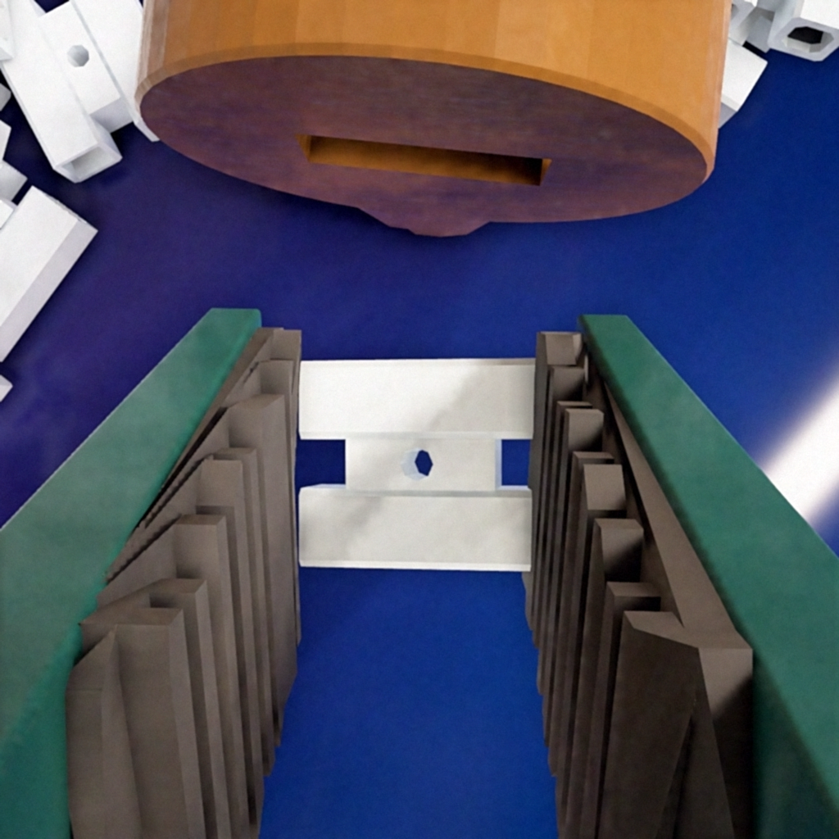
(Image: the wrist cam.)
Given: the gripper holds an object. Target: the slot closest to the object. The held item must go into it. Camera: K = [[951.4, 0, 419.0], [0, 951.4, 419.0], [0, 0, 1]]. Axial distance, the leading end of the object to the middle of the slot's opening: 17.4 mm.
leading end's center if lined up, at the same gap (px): x=401, y=360
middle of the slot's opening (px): x=423, y=161
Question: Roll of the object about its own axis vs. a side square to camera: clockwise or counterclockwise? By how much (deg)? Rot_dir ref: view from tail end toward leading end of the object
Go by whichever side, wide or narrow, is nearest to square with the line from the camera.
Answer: counterclockwise, 9°
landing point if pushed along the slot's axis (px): x=444, y=163
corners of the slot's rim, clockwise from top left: x=293, y=133, x=551, y=159, x=539, y=186, x=308, y=162
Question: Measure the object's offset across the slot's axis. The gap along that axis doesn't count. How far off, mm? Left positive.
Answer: -1.9 mm
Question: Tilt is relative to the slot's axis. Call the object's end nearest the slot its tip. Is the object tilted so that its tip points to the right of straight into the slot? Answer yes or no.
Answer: no
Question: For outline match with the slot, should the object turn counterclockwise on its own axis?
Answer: no
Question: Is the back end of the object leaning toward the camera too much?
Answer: Yes
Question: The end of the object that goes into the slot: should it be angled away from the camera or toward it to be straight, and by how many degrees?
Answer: Toward the camera, 2°
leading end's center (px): x=423, y=362
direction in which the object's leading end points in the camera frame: [0.00, -1.00, 0.02]
